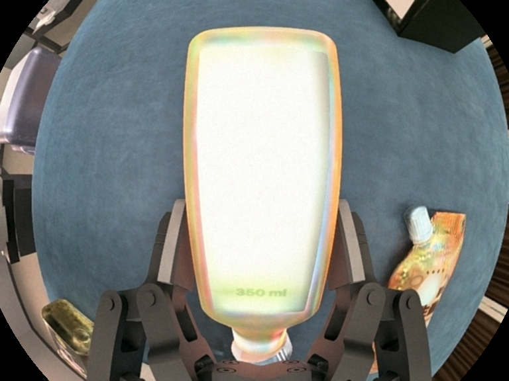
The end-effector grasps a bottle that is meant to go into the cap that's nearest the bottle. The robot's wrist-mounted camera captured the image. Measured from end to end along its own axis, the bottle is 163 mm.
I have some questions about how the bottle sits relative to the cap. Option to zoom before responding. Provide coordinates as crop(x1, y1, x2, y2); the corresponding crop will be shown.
crop(70, 131, 320, 381)
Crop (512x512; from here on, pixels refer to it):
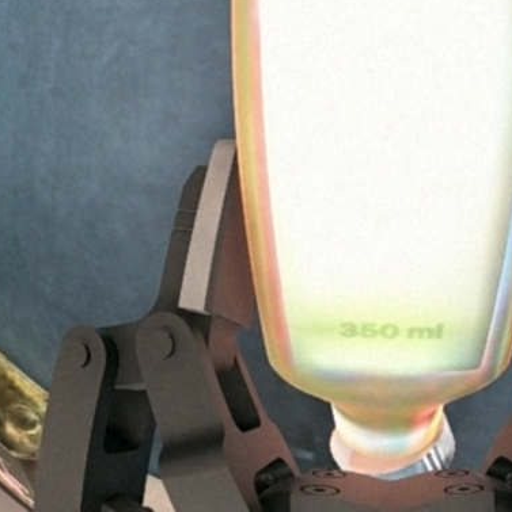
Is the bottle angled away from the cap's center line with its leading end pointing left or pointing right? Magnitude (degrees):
14° left
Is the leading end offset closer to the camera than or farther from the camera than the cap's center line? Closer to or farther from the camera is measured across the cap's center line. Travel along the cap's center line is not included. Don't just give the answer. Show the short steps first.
Leading end at (386, 418), cap at (386, 430)
Gap along the axis ≈ 7.5 mm
Pushed straight in, it lands at (393, 431)
Its miss has a component of 4.7 px closer to the camera
Scale that way ≈ 1.91 px/mm
Offset = 4.7 / 1.91 = 2.5 mm
So: Closer
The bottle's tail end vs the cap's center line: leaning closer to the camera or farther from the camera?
Closer
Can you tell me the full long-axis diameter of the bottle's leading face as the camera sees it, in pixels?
103
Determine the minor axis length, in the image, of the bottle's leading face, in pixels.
75
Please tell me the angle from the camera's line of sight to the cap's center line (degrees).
46
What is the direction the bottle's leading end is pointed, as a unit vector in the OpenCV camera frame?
[0.00, 0.98, 0.20]
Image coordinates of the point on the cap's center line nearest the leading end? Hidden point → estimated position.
(379, 416)
